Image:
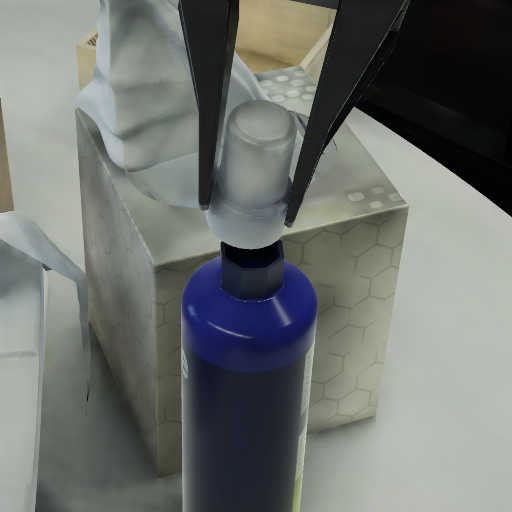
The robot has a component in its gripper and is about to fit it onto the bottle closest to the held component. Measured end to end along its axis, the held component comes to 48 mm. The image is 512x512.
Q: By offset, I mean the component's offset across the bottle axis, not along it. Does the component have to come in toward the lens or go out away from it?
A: in

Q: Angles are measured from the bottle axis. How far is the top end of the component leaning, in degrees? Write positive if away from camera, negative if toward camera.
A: -10°

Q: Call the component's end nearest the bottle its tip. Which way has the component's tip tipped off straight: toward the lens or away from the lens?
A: Away from the lens, by 10°.

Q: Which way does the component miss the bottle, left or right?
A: left

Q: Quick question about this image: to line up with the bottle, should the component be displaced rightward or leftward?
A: It should be displaced rightward.

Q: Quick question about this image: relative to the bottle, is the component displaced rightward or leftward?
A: It's displaced leftward.

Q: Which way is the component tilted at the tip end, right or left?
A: Left

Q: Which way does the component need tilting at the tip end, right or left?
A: Right

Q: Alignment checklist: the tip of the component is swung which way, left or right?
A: left
